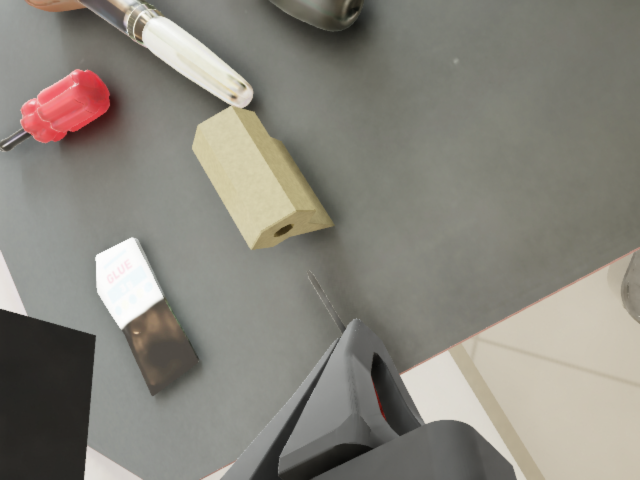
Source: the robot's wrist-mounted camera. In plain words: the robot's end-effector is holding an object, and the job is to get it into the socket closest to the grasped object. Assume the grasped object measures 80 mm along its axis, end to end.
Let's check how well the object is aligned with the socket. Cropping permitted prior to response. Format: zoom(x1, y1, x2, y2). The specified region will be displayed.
zoom(230, 210, 380, 360)
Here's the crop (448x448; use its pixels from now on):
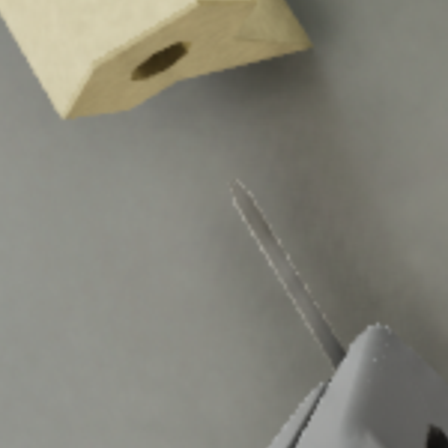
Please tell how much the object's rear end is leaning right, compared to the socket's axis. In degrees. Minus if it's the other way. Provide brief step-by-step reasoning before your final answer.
Leading end at (230, 179)
20 mm back along its center line: (317, 324)
If it were straight, that would be at (318, 323)
The difference has a component of 0.4 px left
At about 8.6 px/mm, that's 0.4 / 8.6 = 0.0 mm
Its rear end leans asin(0.0 / 20) = 0° that way
Answer: 0
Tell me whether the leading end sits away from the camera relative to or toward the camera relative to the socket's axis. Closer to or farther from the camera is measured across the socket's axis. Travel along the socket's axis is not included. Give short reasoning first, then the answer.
Leading end at (230, 179), socket at (161, 61)
Gap along the axis ≈ 14.5 mm
Pushed straight in, it lands at (170, 79)
Its miss has a component of 20.1 px away from the camera
Scale that way ≈ 2.26 px/mm
Offset = 20.1 / 2.26 = 8.9 mm
Answer: away
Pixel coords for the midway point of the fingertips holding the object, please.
(383, 387)
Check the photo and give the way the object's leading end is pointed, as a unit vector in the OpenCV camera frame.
[-0.51, -0.83, 0.23]
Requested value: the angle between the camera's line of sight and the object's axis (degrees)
79
